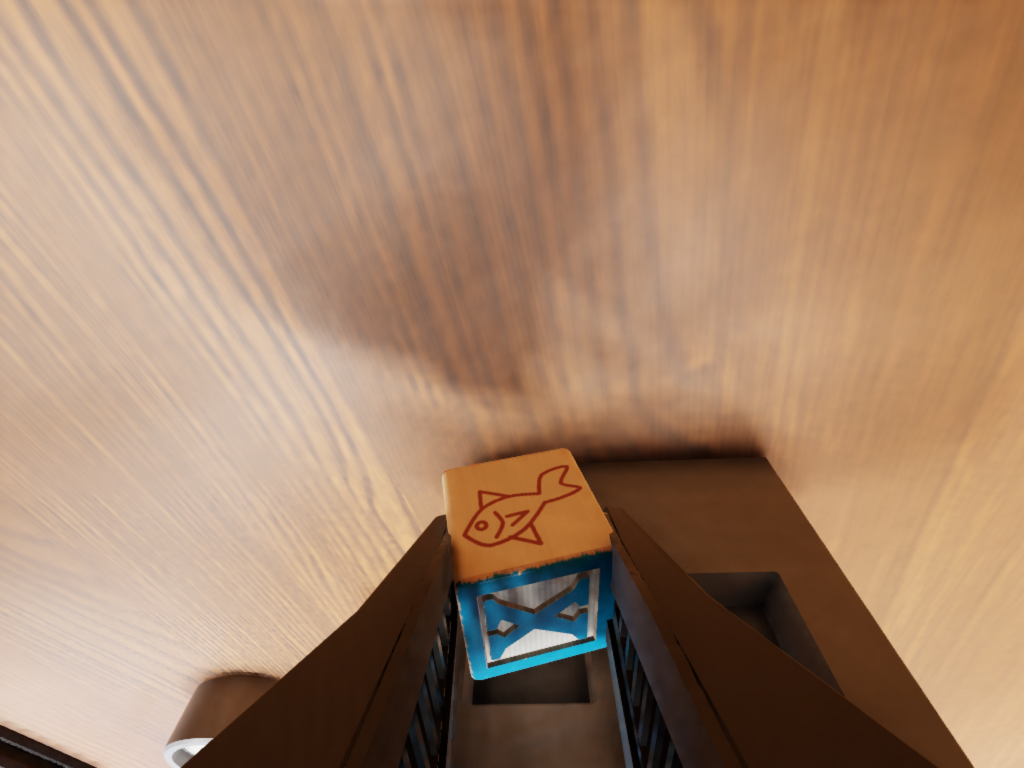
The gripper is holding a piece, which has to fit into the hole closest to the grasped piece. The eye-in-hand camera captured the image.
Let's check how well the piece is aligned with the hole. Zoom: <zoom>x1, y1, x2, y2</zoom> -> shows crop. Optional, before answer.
<zoom>370, 338, 800, 768</zoom>
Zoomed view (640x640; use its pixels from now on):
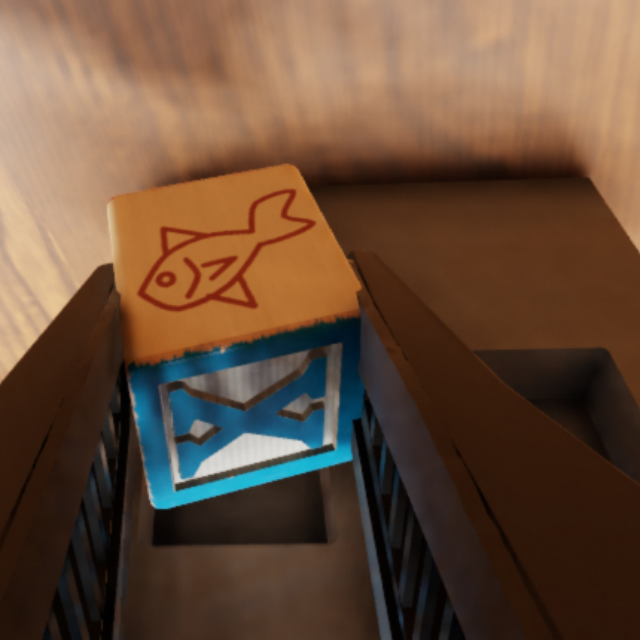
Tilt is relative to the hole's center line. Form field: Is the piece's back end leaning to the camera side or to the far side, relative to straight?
The back end leans 5° to the far side.
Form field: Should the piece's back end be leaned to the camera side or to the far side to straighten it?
The back end should be leaned 5° to the camera side.
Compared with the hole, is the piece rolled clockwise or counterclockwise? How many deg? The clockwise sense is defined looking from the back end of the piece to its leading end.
13 degrees counterclockwise
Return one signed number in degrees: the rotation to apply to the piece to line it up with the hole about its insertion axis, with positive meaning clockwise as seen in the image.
13
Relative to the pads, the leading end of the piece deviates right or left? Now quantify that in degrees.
0 degrees
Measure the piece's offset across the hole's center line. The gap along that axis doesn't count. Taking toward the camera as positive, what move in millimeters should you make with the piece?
-2.3 mm
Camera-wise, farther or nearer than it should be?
Nearer
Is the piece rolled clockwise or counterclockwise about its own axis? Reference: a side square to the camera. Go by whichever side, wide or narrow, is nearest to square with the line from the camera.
Counterclockwise
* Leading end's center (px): [235, 388]
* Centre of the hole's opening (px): [234, 439]
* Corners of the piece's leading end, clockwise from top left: [129, 329], [295, 293], [365, 459], [153, 515]
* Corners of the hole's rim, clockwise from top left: [152, 358], [313, 354], [338, 543], [136, 546]
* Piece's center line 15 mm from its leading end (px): [230, 321]
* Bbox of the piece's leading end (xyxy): [129, 293, 365, 515]
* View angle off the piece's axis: 35 degrees
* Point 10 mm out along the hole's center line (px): [232, 409]
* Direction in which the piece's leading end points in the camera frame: [0.06, 0.87, 0.49]
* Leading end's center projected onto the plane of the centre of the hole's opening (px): [239, 453]
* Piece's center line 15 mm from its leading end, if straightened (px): [231, 329]
